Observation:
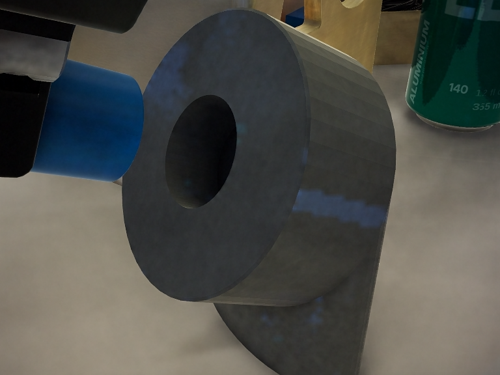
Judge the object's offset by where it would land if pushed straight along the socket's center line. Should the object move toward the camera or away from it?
away

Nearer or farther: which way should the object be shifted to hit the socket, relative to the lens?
Farther

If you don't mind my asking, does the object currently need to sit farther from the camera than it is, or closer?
farther

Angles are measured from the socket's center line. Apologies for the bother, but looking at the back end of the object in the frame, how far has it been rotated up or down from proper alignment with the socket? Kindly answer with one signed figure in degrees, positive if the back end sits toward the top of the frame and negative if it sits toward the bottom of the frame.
-4°

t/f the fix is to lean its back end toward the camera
true

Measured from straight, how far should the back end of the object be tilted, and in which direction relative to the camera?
2°, toward the camera

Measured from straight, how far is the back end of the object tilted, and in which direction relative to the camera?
2°, away from the camera
